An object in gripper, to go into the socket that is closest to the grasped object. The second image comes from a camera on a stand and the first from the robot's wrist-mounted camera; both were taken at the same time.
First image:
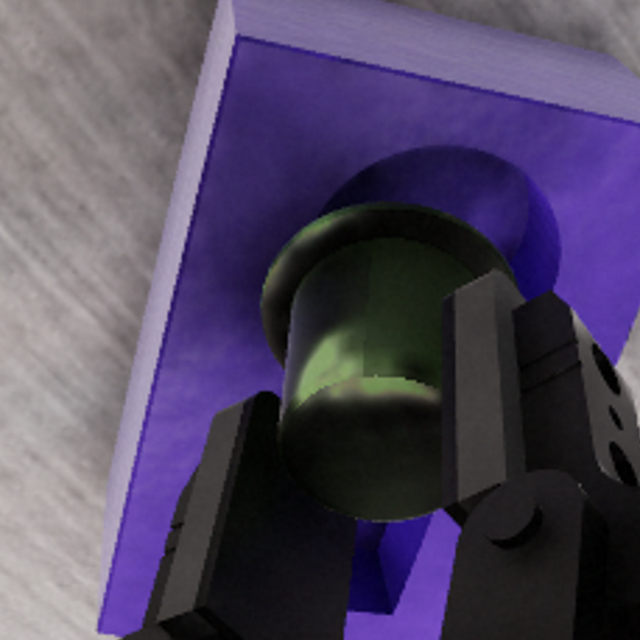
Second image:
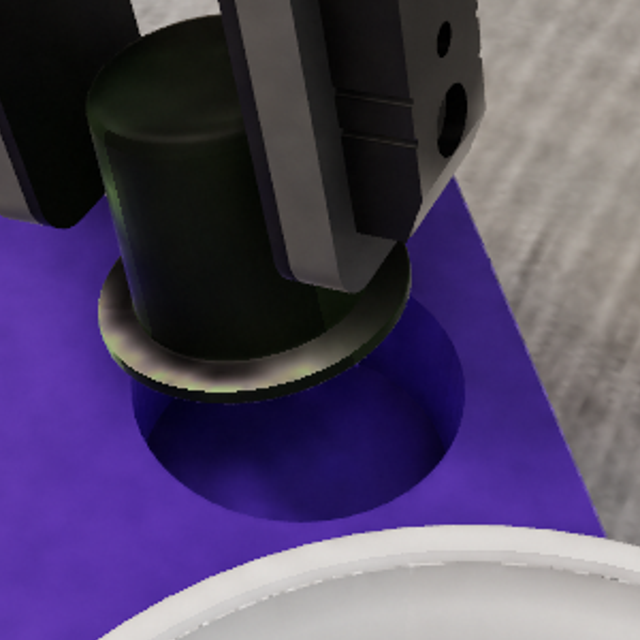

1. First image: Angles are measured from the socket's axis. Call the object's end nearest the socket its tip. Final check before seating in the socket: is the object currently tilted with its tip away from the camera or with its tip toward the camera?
It is tilted with its tip 1.6° toward the camera.
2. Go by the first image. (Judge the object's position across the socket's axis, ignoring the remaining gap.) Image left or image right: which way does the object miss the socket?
Image left
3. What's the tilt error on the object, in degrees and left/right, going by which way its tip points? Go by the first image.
12.5° right
